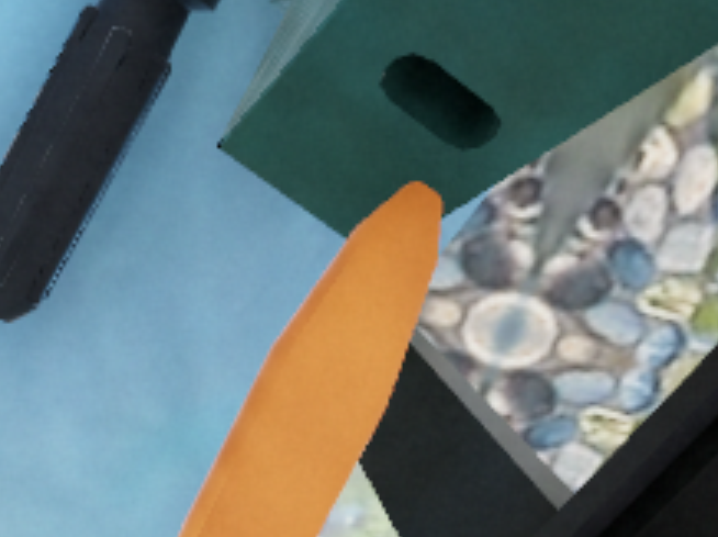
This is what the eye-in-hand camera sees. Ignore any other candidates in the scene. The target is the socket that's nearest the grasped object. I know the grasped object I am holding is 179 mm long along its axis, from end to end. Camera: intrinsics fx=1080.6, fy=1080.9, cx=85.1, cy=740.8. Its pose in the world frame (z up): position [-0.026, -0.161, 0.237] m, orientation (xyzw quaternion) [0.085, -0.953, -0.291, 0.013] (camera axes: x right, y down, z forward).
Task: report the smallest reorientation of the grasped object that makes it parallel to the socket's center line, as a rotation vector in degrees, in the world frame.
[-2, 0, 0]
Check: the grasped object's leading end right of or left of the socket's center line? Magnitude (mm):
3.5 mm right
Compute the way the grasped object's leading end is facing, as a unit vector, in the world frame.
[-0.32, -0.78, -0.54]
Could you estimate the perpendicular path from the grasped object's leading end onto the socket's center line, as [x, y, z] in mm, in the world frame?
[4.0, -4.7, 4.8]
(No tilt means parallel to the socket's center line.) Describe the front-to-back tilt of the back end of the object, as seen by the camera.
Leaning toward the camera
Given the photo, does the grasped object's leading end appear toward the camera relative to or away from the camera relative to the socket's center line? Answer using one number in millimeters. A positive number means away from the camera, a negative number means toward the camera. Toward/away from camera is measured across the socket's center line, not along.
+7.0
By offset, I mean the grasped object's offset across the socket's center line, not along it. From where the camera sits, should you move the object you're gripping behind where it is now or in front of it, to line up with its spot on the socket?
In front
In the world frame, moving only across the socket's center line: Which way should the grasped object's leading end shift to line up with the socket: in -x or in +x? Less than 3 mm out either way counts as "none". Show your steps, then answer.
Move right ≈ -3.5 mm, along [-0.94, 0.20, 0.26]
Move away from the camera ≈ -7.0 mm, along [-0.10, 0.57, -0.82]
x: -3.5 × -0.94 + -7.0 × -0.1 = 4.0 mm
=> +x
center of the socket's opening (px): [439, 103]
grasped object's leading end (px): [421, 197]
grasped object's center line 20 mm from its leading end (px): [353, 328]
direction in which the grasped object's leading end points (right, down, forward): [0.46, -0.89, 0.04]
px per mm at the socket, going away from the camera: 5.4
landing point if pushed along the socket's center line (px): [447, 147]
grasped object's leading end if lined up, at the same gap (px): [412, 155]
